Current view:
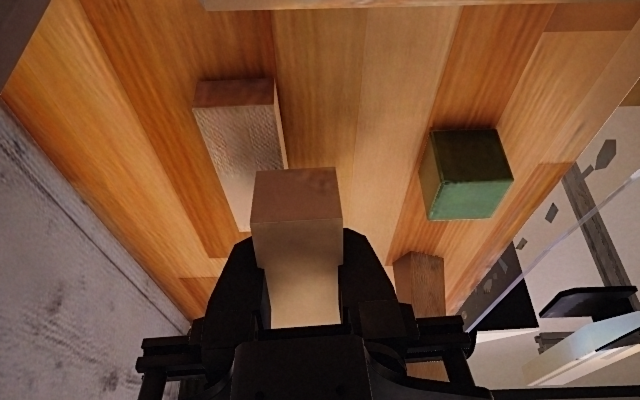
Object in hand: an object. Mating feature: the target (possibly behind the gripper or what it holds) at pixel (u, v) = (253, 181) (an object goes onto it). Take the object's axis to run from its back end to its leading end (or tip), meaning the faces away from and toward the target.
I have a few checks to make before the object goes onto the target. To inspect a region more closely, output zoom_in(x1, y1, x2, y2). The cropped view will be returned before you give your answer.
zoom_in(100, 0, 410, 310)
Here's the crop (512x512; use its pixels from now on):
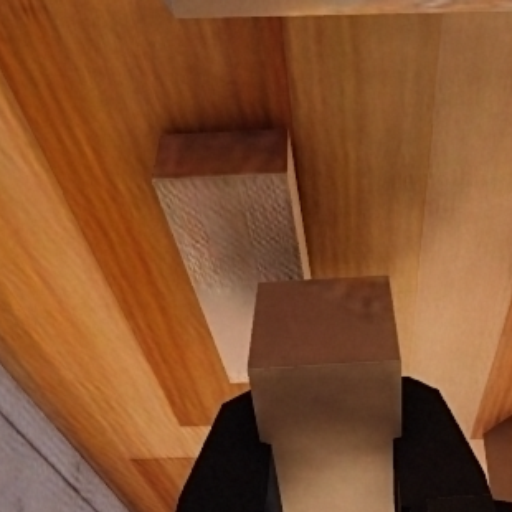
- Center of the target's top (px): [253, 300]
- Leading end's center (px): [332, 379]
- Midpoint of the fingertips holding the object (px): [333, 415]
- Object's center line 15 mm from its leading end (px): [332, 423]
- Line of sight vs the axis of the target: 55 degrees
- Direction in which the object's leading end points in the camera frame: [-0.05, -0.62, 0.78]
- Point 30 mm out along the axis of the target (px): [246, 401]
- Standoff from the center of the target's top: 0.0246 m
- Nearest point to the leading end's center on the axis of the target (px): [247, 381]
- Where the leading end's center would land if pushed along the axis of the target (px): [331, 299]
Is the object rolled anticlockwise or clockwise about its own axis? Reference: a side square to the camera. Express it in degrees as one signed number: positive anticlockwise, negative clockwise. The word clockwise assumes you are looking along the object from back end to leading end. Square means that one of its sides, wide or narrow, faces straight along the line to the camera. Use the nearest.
+3
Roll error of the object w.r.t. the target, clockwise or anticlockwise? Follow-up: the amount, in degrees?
0 degrees
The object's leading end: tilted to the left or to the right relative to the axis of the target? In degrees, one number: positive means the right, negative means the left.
+1
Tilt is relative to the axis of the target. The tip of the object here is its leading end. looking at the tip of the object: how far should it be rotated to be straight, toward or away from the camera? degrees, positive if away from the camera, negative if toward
-19°
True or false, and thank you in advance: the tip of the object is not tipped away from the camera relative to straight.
False
